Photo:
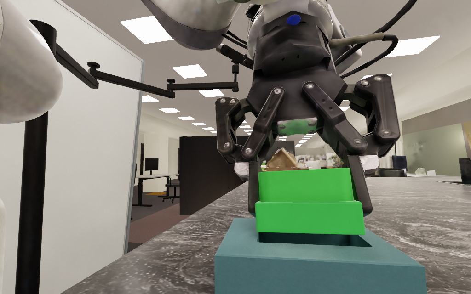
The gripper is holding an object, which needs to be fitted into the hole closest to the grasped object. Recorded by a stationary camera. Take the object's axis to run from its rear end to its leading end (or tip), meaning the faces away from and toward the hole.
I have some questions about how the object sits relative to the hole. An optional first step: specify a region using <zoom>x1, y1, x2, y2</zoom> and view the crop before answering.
<zoom>160, 64, 390, 294</zoom>
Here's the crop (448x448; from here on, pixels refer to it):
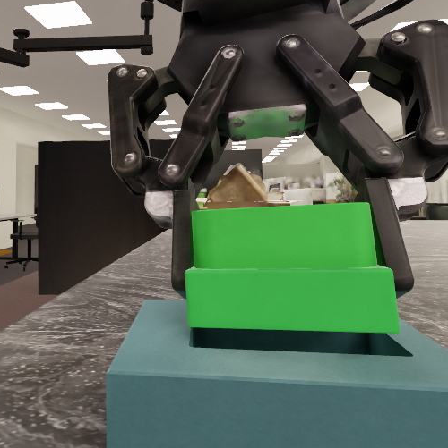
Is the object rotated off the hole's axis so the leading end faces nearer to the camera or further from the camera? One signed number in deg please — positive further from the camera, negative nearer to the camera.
-5
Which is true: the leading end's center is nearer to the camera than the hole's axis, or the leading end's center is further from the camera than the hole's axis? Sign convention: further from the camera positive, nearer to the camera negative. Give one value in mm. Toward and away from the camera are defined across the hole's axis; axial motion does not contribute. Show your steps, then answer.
Leading end at (284, 319), hole at (286, 331)
Gap along the axis ≈ 4.9 mm
Pushed straight in, it lands at (285, 333)
Its miss has a component of 1.9 px nearer to the camera
Scale that way ≈ 0.98 px/mm
Offset = 1.9 / 0.98 = 1.9 mm
So: -1.9
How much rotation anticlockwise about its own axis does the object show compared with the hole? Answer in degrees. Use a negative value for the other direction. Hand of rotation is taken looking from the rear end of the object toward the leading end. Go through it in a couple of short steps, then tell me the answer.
Across its leading end, its midline runs from (194, 317) to (386, 321)
Matched to the hole, that would run from (193, 319) to (381, 318)
So it's rolled about 8° clockwise
So: -8
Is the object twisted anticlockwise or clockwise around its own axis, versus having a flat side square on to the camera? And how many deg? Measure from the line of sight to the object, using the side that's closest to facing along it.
anticlockwise, 2°
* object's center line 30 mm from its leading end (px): (276, 232)
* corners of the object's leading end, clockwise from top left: (200, 308), (373, 311), (402, 333), (187, 327)
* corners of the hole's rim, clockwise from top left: (192, 313), (367, 318), (415, 356), (188, 347)
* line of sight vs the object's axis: 78°
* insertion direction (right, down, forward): [0.01, 1.00, -0.07]
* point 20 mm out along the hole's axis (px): (284, 274)
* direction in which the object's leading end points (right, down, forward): [0.04, 0.98, -0.17]
